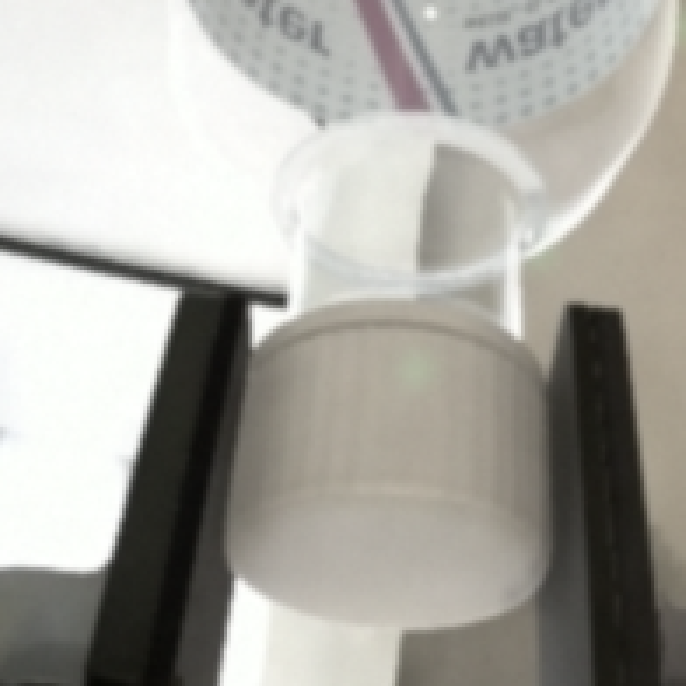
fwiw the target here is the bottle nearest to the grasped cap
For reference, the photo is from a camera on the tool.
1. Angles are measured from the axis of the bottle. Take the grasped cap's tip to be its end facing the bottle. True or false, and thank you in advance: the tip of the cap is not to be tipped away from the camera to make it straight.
True
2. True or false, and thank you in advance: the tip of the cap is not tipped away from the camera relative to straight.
False
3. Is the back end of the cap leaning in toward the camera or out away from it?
toward
